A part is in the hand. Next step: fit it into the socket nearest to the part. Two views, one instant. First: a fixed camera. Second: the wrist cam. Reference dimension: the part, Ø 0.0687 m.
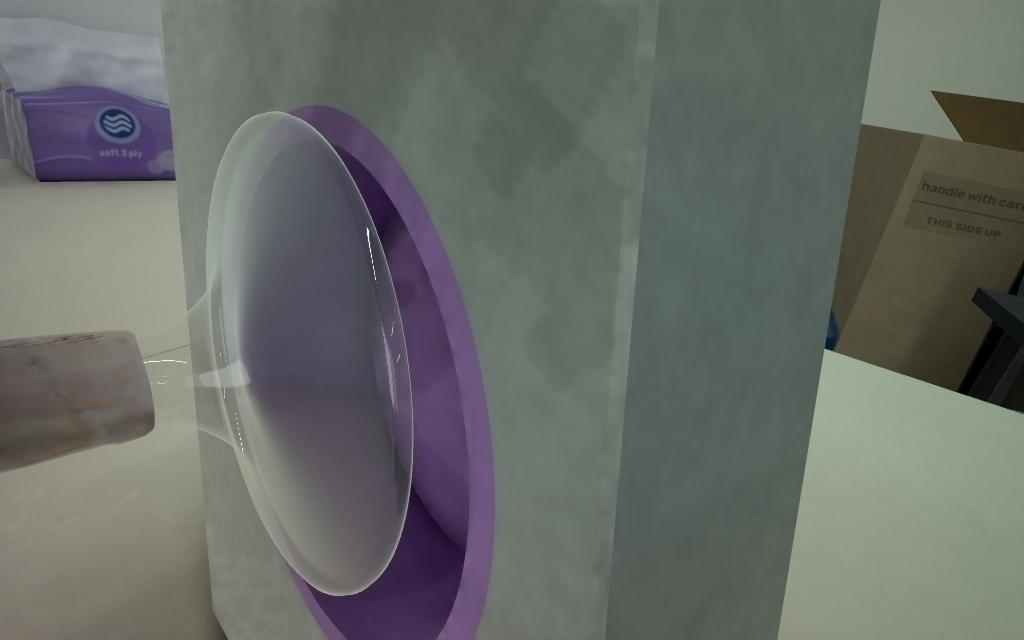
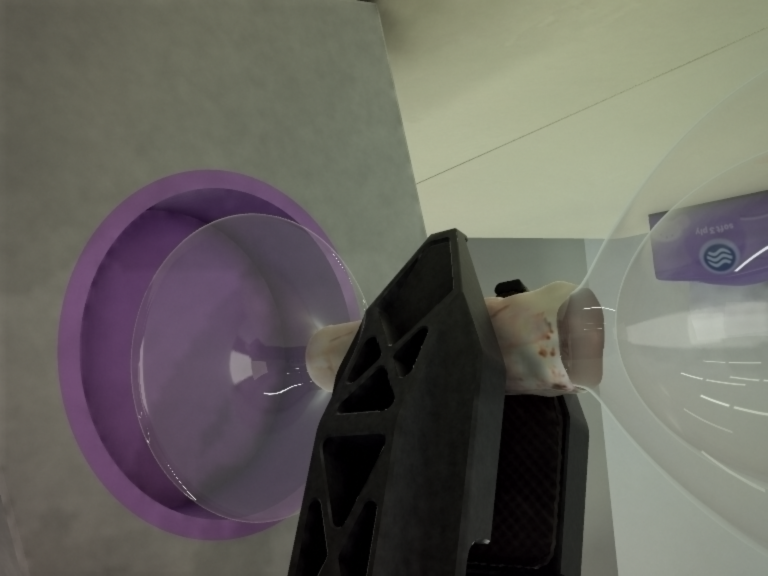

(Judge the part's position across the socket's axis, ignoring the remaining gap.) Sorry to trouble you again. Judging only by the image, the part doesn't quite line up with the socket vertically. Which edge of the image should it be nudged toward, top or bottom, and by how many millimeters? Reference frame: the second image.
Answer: Top, 4 mm

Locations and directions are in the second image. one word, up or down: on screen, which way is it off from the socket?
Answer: down

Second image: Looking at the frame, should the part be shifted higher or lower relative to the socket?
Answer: Higher

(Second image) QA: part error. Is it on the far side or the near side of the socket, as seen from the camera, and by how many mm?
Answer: Far side, 7 mm
